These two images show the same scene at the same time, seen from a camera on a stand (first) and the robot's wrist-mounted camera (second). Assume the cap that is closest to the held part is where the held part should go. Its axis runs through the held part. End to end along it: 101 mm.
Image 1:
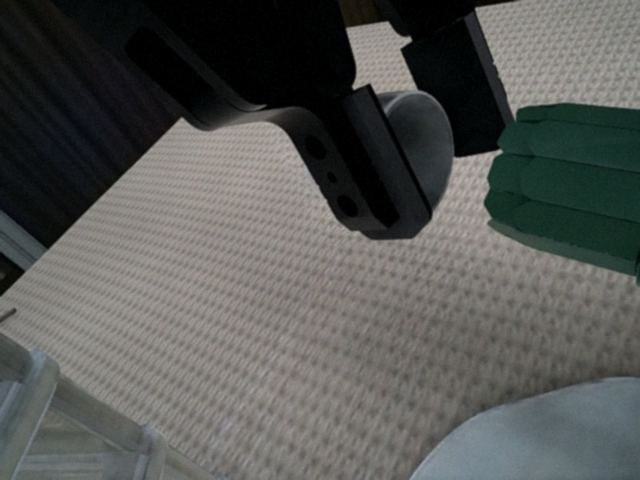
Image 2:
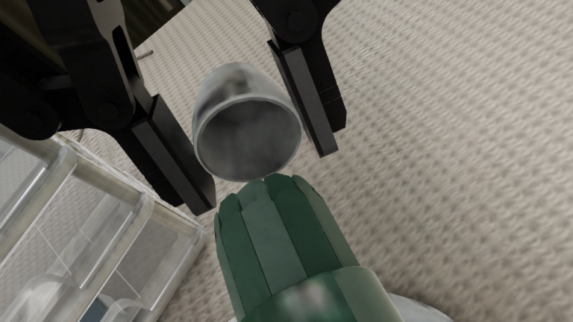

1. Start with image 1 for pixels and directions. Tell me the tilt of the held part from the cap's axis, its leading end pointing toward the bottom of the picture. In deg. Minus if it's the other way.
-7
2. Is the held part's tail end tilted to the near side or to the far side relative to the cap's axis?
Far side
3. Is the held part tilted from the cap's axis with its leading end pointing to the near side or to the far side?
Near side
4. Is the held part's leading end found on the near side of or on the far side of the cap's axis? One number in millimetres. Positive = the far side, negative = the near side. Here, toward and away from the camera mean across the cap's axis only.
-2
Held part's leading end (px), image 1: x=510, y=170
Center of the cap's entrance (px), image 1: x=415, y=160
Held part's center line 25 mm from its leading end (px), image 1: x=630, y=192
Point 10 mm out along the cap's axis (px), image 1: x=445, y=162
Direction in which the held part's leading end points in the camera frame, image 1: [-0.75, -0.27, 0.60]
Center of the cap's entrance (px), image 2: x=250, y=142
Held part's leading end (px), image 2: x=263, y=206
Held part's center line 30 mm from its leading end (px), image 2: x=304, y=302
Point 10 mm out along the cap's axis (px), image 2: x=256, y=161
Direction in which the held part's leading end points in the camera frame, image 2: [-0.37, -0.71, 0.60]
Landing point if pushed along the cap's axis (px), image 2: x=245, y=145
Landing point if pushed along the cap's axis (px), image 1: x=411, y=164
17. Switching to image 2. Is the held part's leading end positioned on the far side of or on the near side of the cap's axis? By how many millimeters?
0 mm
